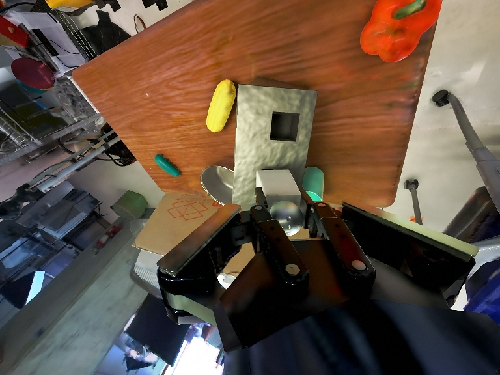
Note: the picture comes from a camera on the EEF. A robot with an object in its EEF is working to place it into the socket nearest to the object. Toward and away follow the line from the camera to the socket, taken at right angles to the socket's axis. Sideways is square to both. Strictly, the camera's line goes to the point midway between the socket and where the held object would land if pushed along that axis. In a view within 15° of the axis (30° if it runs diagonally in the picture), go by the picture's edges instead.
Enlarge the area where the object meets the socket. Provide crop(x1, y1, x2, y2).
crop(220, 120, 330, 230)
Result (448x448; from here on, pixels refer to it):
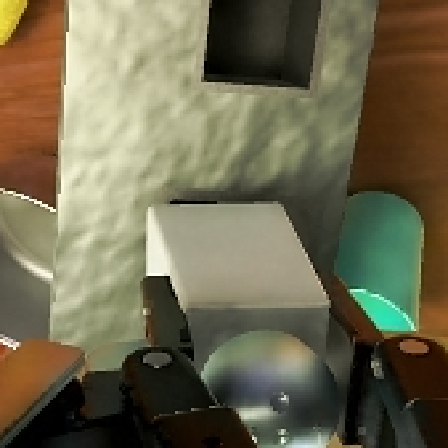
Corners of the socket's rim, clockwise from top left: (168, 199), (312, 209), (292, 342), (156, 333)
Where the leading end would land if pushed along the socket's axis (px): (209, 259)
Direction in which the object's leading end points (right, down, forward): [-0.04, -0.38, 0.92]
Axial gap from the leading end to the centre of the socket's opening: 5.7 mm
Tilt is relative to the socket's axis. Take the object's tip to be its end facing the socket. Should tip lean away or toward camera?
away
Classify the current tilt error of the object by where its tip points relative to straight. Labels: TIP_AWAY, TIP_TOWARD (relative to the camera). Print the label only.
TIP_TOWARD
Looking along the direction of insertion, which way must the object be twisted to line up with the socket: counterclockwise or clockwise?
clockwise
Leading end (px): (212, 266)
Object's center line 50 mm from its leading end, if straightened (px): (243, 340)
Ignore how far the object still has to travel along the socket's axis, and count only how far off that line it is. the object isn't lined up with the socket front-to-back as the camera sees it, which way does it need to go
back, away from the camera
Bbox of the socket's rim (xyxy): [156, 199, 312, 342]
